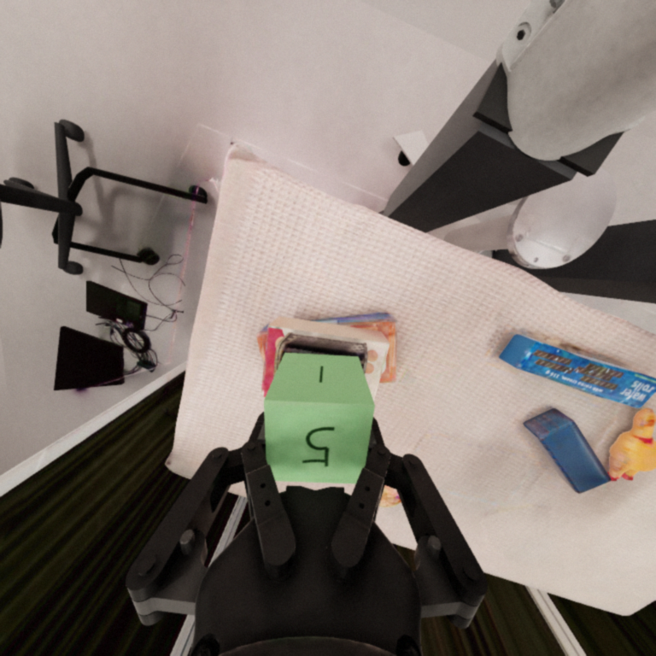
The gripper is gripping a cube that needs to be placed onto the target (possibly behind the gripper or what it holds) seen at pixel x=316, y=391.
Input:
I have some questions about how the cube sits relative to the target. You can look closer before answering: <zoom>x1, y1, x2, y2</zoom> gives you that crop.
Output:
<zoom>220, 290, 410, 480</zoom>
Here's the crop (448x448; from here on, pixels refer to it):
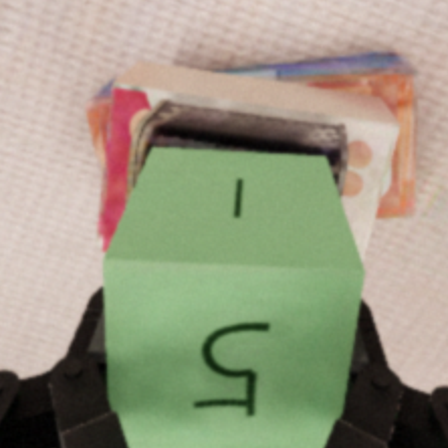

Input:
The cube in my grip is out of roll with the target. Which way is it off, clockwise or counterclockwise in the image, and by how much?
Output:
Counterclockwise, by 4°.

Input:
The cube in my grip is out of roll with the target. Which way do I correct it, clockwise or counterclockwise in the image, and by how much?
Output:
Clockwise, by 4°.

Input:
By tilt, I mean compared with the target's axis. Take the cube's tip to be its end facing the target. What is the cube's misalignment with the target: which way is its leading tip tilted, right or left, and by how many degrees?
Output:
Left, 3 degrees

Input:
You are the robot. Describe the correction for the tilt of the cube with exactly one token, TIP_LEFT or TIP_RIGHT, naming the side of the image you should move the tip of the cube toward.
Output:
TIP_RIGHT

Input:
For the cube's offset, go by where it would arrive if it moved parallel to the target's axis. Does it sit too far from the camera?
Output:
No.

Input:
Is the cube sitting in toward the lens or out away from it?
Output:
in

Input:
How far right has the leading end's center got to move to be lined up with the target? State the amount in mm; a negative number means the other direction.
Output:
-2.5
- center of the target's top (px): [227, 239]
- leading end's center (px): [235, 226]
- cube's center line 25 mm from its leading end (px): [233, 265]
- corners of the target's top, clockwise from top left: [128, 141], [347, 172], [315, 327], [119, 299]
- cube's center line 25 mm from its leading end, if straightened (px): [229, 264]
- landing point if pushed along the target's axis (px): [235, 222]
